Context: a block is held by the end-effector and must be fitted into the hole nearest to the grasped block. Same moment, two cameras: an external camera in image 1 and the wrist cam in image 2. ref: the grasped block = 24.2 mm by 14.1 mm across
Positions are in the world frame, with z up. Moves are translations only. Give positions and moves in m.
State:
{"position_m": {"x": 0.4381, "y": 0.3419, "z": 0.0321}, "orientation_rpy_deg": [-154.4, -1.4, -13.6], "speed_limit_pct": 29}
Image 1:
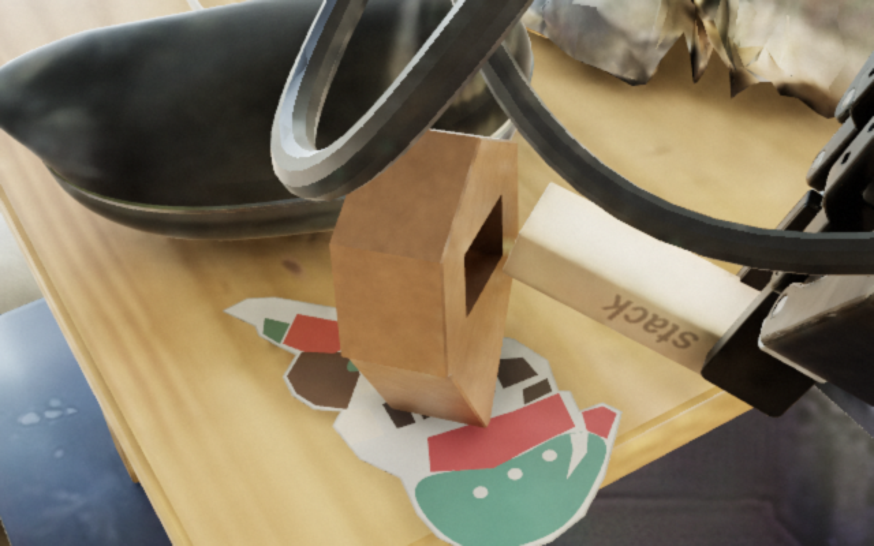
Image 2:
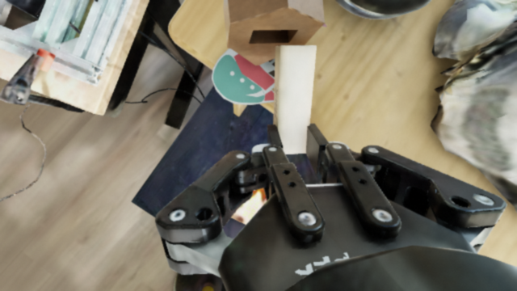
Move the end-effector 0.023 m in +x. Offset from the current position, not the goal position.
{"x": 0.0230, "y": 0.0000, "z": 0.0000}
